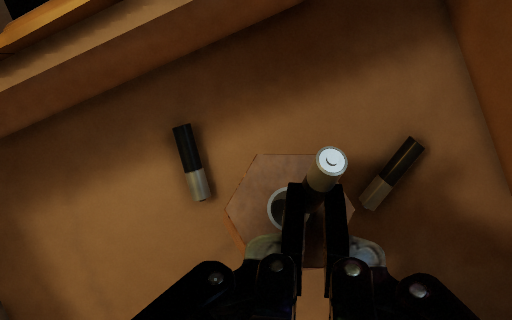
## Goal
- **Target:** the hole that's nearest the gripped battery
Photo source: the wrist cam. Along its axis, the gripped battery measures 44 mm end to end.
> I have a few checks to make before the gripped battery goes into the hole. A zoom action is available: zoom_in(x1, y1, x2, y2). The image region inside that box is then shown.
zoom_in(240, 140, 360, 260)
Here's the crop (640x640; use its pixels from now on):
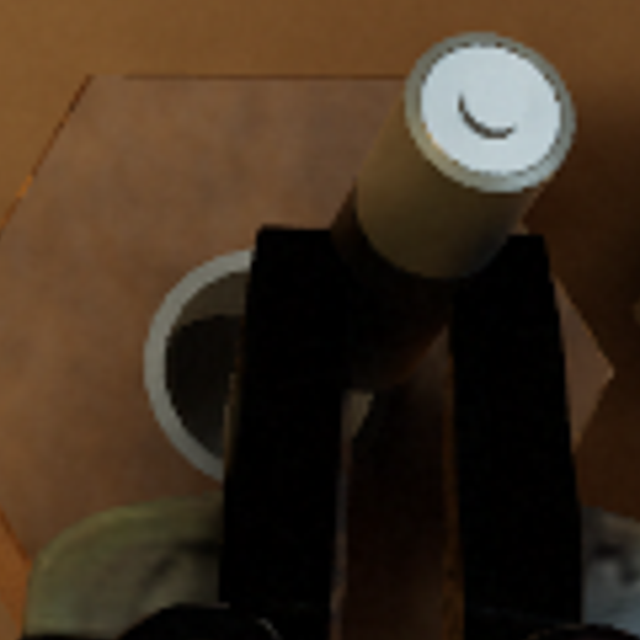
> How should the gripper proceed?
Tilt the gripped battery's rear end 9.0 degrees toward the bottom of the picture, pivoting on its leading end. Move the gripped battery 7 mm to the left and 3 mm toward the bottom of the picture. Then guide it straight in.
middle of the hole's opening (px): (268, 369)
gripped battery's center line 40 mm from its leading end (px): (481, 128)
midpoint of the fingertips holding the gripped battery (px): (399, 334)
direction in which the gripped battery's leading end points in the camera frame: [-0.10, 0.39, 0.92]
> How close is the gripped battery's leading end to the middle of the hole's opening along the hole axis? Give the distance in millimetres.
Can't tell exactly from nearly end-on: about 0 to 16 mm. A side view would settle it.
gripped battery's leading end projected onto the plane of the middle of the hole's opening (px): (355, 330)
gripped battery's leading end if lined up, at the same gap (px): (270, 368)
